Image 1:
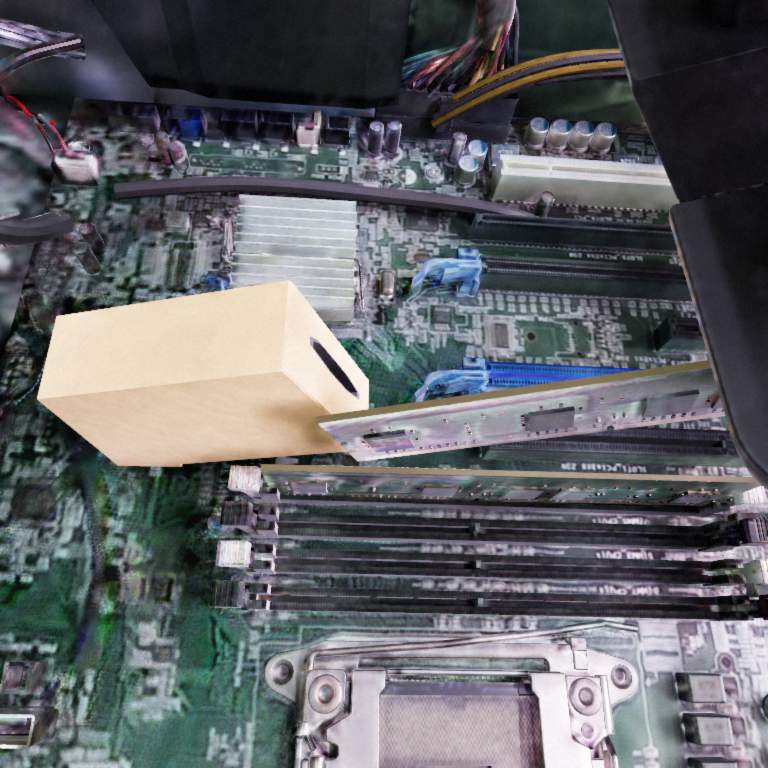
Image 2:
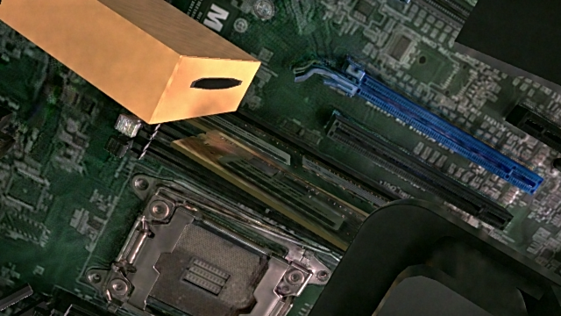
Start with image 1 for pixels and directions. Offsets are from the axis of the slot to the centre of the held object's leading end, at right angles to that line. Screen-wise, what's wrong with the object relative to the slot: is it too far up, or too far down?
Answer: It's too far down on the screen.
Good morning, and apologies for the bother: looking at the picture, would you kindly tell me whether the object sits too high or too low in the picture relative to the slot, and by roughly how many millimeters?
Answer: Too low, by 16.6 mm
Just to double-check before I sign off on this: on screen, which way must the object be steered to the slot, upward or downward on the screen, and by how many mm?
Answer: Upward, 16.6 mm
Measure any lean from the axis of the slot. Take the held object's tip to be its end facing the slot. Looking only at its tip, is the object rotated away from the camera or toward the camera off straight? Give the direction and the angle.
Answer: Toward the camera, 3°
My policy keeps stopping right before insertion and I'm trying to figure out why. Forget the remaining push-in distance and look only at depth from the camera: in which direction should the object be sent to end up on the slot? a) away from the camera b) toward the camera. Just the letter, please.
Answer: a
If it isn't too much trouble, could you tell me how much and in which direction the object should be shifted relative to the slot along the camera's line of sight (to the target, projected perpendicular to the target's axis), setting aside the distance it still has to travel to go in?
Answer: 8.9 mm away from the camera
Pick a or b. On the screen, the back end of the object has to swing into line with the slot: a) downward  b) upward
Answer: a
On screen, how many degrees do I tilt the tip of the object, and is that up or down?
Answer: 3°, up
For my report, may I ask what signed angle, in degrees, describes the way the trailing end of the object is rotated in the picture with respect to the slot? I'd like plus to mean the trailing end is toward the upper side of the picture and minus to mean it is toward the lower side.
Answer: +3°
